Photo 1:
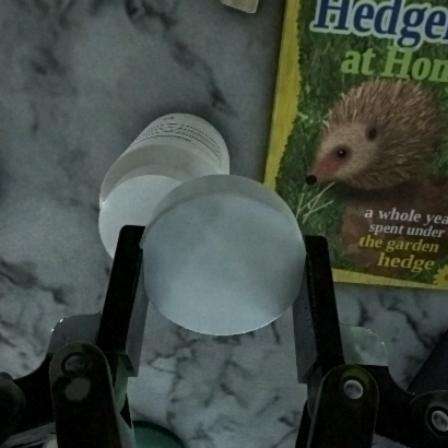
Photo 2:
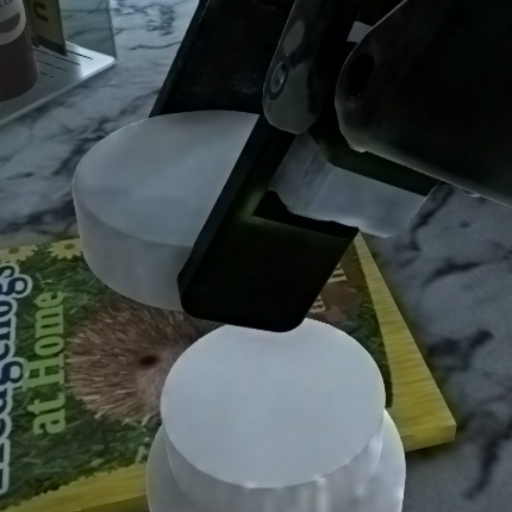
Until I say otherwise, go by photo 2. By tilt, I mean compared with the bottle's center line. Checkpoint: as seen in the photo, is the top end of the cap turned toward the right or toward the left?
right

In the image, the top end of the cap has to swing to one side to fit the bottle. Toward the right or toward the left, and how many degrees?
Toward the left, 3°

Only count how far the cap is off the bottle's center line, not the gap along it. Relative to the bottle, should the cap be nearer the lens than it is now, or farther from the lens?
Nearer

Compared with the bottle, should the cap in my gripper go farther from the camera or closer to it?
It should go closer to the camera.

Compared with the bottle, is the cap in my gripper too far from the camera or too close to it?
It's too far from the camera.

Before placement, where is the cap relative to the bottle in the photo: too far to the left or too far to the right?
It's too far to the left.

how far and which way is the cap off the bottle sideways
9.1 mm left
